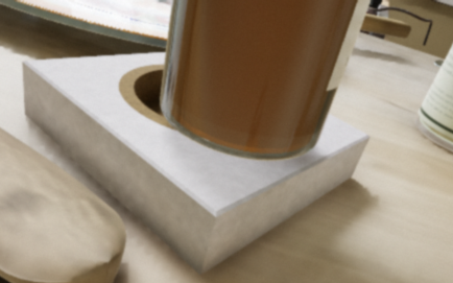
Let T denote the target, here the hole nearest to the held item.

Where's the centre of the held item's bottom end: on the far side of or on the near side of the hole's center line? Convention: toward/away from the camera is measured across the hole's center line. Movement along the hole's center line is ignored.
near side
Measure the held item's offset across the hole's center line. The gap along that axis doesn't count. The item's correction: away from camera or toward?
Away from the camera.
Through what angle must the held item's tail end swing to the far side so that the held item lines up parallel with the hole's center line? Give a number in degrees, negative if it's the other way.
-1
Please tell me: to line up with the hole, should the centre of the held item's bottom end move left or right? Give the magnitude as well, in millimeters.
left, 11.4 mm
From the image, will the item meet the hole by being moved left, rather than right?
Yes
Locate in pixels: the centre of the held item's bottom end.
[240, 121]
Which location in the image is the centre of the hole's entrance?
[207, 97]
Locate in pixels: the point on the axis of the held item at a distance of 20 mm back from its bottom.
[256, 53]
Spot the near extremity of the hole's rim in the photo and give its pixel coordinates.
[197, 128]
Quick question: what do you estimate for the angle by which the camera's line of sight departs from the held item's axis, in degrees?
65°
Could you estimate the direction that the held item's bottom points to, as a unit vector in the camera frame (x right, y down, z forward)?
[-0.24, 0.83, 0.50]
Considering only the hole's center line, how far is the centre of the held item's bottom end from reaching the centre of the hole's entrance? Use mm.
4.2 mm
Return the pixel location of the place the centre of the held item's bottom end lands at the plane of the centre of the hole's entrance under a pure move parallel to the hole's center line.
[237, 134]
